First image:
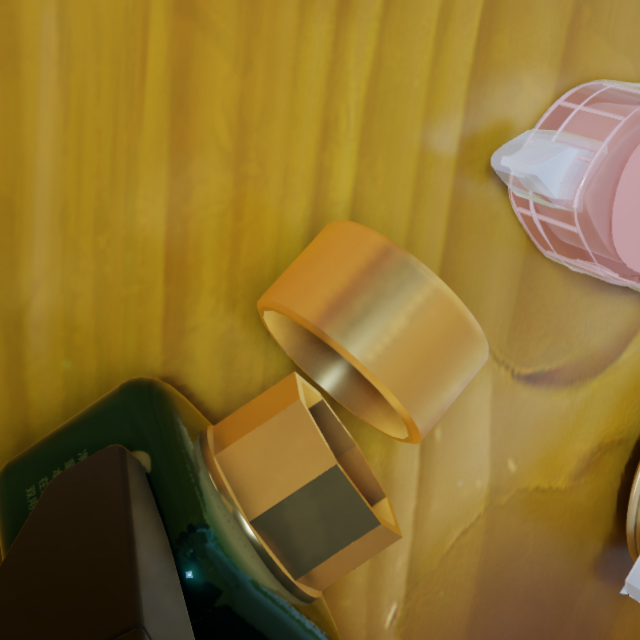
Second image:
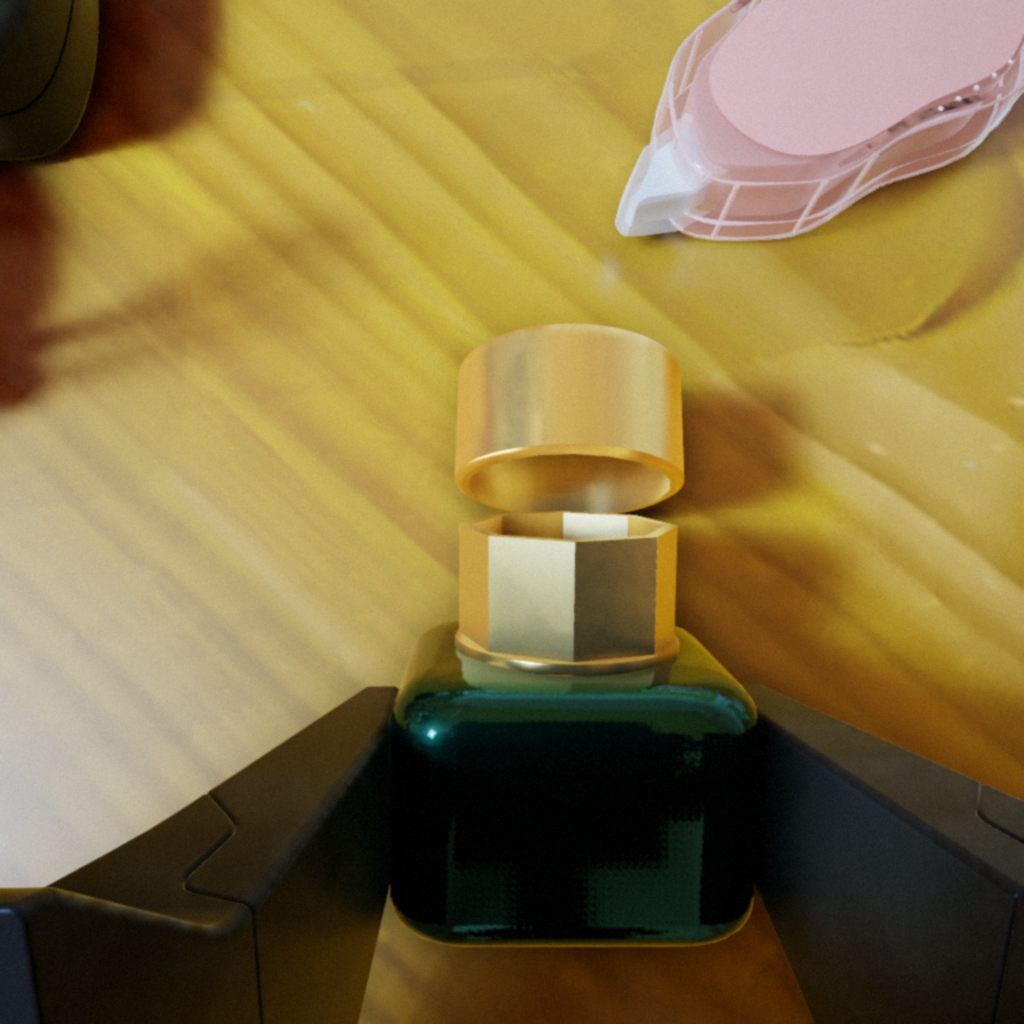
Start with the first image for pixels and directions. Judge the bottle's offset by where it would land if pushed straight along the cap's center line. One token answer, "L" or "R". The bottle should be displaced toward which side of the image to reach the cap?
L
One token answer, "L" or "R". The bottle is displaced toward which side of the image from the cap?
R
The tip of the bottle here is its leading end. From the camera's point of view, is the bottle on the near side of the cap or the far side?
The near side.
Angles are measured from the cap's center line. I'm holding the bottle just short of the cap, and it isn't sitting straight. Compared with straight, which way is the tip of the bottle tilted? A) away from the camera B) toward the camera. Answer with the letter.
B
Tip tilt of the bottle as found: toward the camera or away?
As found, the tip is tilted 16° toward the camera.
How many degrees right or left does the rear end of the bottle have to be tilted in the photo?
15° right.
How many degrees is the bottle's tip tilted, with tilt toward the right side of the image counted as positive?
15°
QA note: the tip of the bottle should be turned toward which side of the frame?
Left
